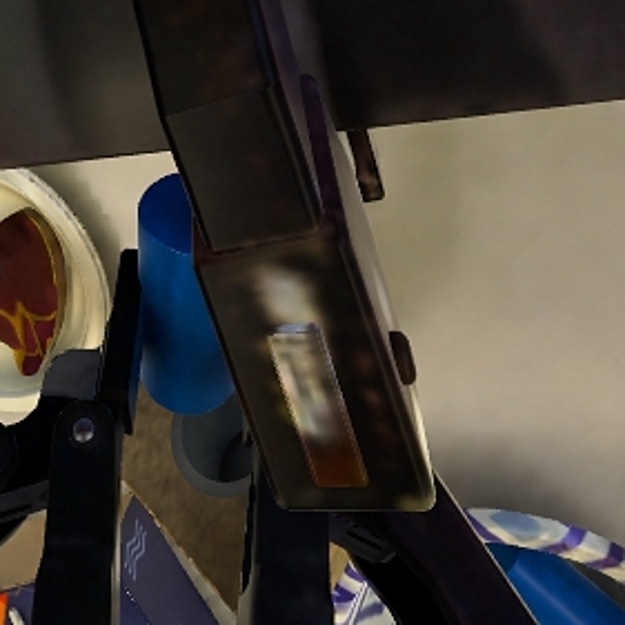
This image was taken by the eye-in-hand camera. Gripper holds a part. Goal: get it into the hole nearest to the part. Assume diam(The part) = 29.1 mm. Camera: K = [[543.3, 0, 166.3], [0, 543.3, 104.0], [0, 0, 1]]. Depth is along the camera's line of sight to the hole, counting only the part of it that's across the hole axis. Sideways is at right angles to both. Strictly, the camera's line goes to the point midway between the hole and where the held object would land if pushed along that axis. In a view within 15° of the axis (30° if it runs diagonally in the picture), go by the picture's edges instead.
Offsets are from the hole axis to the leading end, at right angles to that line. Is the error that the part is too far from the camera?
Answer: Yes

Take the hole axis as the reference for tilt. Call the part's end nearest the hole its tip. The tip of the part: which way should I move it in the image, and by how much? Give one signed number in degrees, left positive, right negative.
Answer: -22°
